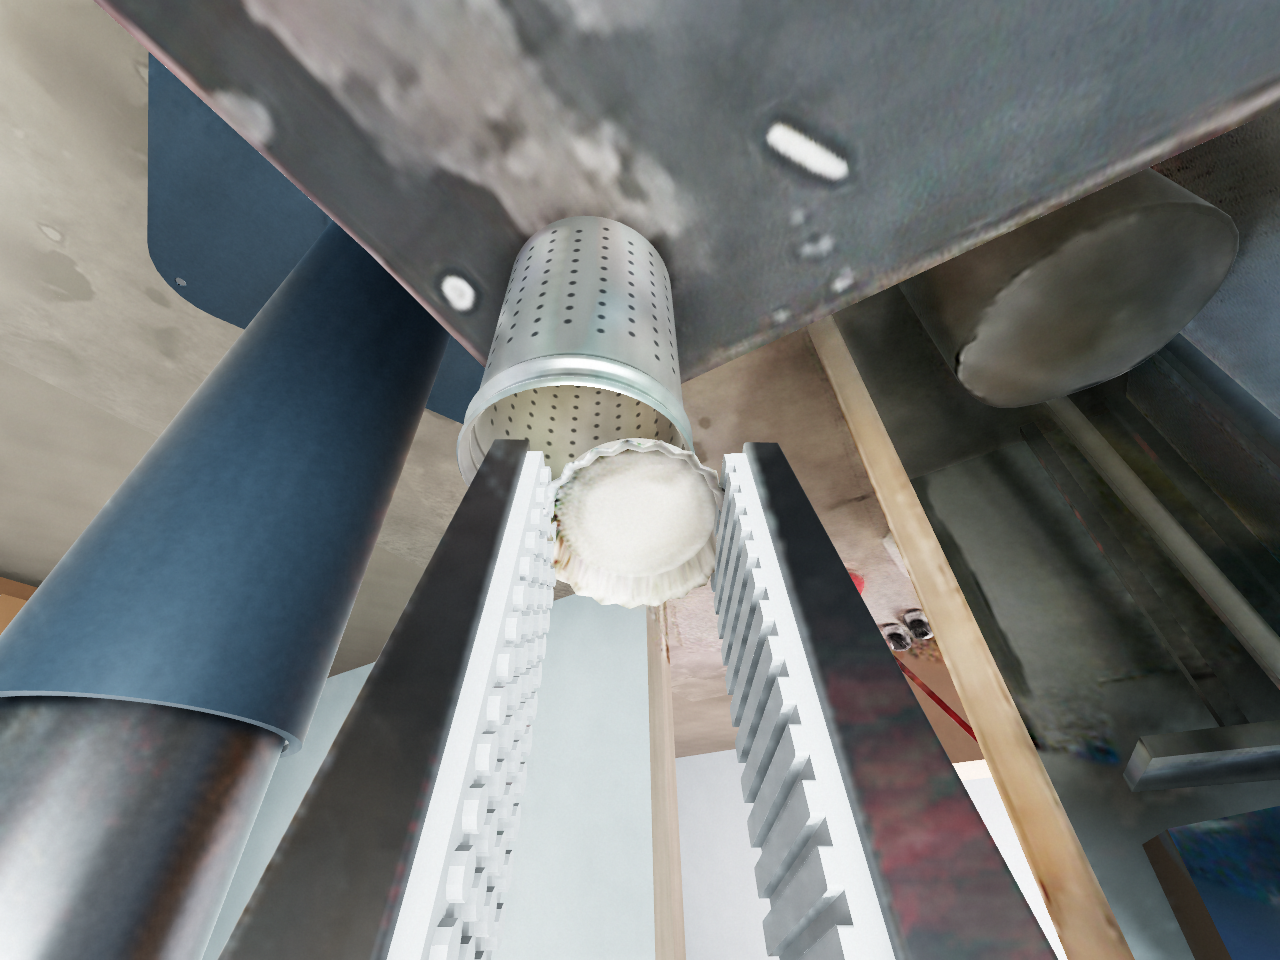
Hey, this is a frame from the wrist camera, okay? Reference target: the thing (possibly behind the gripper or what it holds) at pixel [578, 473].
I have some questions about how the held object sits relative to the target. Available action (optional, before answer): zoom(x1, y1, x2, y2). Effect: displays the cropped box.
zoom(380, 140, 960, 720)
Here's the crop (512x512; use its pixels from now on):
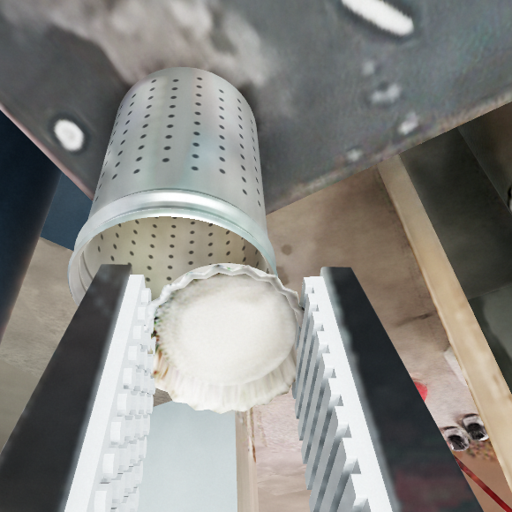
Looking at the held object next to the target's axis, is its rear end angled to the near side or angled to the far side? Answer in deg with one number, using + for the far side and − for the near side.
-20
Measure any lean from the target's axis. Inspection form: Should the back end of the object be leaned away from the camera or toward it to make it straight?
The back end should be leaned 20° away from the camera.
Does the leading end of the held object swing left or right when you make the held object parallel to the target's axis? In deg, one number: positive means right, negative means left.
-1
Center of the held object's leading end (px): (225, 326)
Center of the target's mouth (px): (175, 293)
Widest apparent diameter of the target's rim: 205 px
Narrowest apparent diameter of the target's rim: 132 px
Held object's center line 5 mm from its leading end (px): (225, 344)
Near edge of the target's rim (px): (172, 215)
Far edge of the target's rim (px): (177, 349)
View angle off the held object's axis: 34°
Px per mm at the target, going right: 5.5
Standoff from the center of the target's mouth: 7.4 mm
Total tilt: 20°
